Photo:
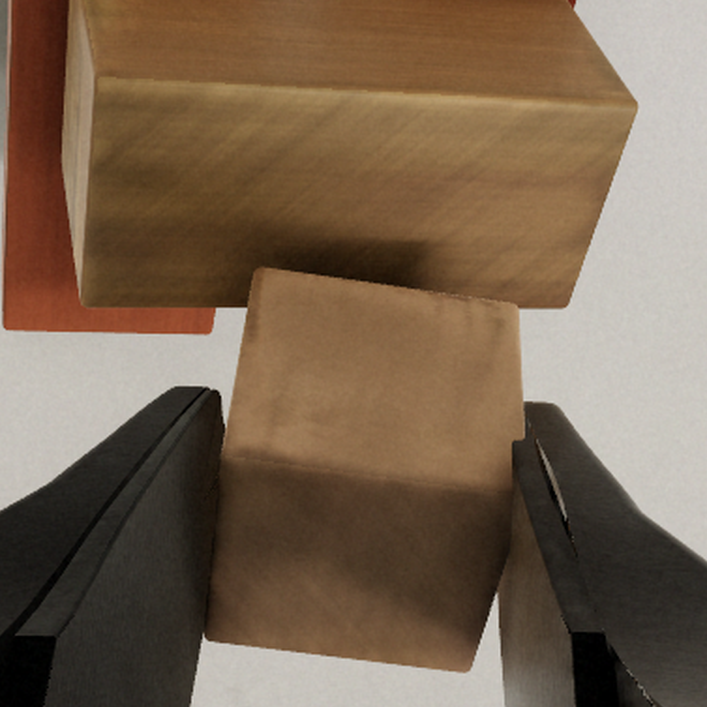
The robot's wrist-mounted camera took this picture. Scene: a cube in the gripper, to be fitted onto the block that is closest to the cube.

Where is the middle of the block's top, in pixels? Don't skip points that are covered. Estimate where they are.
(360, 209)
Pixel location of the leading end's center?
(369, 379)
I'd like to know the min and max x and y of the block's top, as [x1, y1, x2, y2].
[78, 73, 645, 315]
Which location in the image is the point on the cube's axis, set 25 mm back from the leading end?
(357, 543)
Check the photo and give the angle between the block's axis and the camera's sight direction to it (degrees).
38°
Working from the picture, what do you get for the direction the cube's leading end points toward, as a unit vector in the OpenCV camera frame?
[0.04, -0.68, 0.73]
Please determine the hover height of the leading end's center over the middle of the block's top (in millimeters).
6.9 mm
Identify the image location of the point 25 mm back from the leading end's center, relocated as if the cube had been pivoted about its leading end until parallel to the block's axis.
(422, 540)
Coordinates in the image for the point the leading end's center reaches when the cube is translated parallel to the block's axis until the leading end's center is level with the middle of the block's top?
(357, 341)
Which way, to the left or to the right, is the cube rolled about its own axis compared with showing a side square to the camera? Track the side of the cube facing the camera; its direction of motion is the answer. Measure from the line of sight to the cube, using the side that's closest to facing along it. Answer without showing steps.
Right
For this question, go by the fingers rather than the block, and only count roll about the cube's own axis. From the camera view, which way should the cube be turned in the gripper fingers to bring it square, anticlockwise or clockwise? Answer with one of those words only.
anticlockwise
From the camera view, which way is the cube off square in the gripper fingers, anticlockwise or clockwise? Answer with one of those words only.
clockwise
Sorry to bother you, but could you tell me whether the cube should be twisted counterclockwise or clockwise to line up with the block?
Clockwise
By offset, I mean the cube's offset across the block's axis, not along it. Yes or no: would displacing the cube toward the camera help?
Yes
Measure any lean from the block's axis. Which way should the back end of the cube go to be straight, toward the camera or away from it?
Away from the camera, by 5°.
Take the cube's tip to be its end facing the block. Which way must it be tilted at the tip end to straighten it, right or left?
left
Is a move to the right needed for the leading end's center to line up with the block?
Yes
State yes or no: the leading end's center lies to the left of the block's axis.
Yes
